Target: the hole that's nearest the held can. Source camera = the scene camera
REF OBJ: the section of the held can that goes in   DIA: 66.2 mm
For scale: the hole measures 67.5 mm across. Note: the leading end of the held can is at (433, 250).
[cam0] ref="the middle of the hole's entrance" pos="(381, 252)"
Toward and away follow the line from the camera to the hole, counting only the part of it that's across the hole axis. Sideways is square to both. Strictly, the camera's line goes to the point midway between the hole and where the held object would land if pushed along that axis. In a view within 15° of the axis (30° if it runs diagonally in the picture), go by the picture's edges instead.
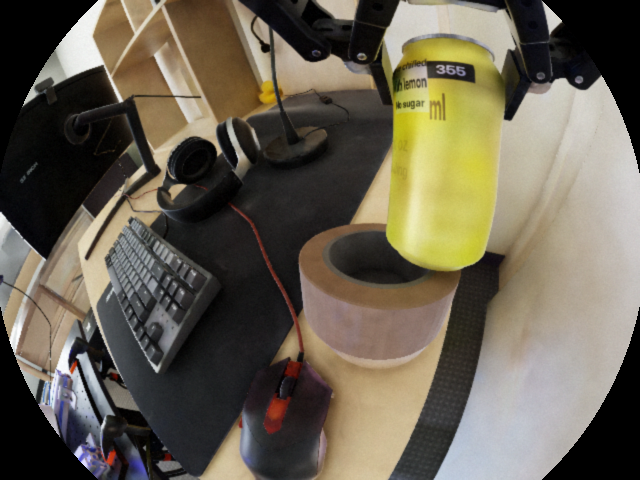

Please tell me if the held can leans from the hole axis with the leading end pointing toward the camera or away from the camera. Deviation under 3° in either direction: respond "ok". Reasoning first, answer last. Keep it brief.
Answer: If it were straight, the held can would be seen about 64° from end-on
It's seen about 65° from end-on
Its tail end leans 65 - 64 = 1° away from the camera, so its leading end points toward the camera
So: ok
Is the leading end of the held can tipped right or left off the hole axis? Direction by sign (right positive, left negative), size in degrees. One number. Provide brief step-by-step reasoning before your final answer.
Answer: Leading end at (433, 250)
50 mm back along its center line: (445, 173)
If it were straight, that would be at (444, 172)
The difference has a component of 1.7 px right
At about 1.66 px/mm, that's 1.7 / 1.66 = 1.0 mm
Its tail end leans asin(1.0 / 50) = 1° that way, so its leading end points left
So: -1
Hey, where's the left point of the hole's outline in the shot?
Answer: (331, 244)
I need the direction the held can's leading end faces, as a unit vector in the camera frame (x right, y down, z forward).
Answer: [0.02, 0.90, 0.43]
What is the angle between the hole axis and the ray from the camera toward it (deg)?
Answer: 62°
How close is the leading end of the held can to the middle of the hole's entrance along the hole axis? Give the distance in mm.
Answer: 2.2 mm
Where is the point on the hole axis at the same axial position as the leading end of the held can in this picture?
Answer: (381, 249)
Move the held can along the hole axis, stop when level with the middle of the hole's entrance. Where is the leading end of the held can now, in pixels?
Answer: (432, 253)
